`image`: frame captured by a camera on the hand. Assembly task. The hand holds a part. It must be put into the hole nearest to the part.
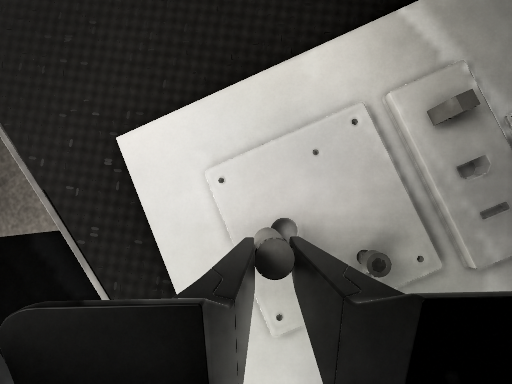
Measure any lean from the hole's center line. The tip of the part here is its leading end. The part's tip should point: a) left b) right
b
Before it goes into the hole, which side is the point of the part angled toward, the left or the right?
It's angled toward the left.
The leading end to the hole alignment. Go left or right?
right
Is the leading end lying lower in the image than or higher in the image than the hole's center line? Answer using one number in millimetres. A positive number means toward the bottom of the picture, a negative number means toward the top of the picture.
4.6
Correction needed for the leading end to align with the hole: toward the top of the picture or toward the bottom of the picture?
up
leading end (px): [267, 241]
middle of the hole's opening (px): [284, 231]
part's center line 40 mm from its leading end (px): [272, 254]
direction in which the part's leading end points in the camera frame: [-0.01, 0.06, 1.00]
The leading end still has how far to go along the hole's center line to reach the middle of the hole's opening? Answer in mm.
Hard to tell when looking along the axis: about 0 to 16 mm. A side view would settle it.
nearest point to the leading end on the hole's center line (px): [285, 233]
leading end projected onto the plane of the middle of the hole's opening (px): [267, 239]
